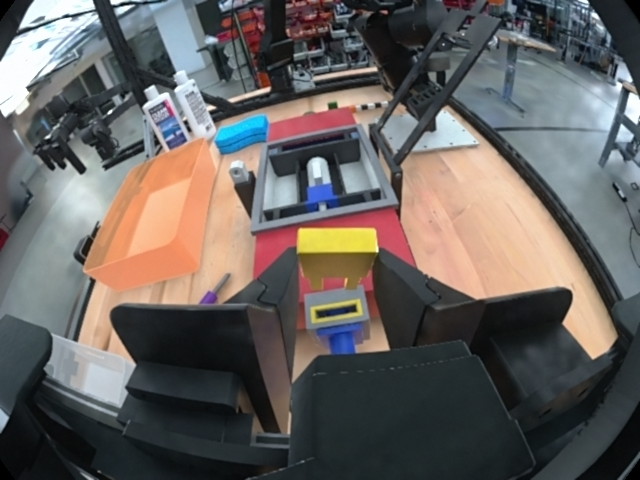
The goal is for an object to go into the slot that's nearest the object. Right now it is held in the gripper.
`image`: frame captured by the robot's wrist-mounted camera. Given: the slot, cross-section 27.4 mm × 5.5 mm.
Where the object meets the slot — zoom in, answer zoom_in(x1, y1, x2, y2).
zoom_in(240, 180, 410, 350)
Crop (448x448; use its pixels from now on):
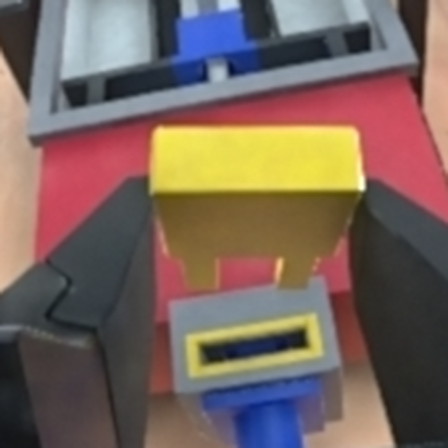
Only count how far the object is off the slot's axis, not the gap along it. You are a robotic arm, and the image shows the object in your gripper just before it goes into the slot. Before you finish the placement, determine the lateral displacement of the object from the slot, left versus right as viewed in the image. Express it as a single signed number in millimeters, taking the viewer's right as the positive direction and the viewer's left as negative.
+2.6 mm
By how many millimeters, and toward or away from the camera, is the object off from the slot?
1.4 mm away from the camera.
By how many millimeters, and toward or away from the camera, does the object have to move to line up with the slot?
1.4 mm toward the camera.
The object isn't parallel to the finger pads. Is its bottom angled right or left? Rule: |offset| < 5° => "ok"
ok
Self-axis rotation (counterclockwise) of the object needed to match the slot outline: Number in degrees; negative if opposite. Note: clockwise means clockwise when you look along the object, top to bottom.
7
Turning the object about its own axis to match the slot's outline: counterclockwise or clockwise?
Counterclockwise
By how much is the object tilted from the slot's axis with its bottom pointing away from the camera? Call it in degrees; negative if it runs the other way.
13
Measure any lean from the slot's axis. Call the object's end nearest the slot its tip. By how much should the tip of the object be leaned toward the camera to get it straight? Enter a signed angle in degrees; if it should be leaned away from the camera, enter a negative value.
13°
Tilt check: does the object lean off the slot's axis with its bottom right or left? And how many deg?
6° left
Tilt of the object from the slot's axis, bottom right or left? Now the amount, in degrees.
6° left
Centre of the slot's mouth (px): (253, 345)
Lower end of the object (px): (246, 287)
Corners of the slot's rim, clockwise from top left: (197, 343), (306, 324), (311, 347), (199, 366)
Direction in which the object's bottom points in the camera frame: [0.02, 0.47, 0.88]
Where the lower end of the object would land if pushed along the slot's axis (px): (261, 338)
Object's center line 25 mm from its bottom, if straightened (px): (228, 225)
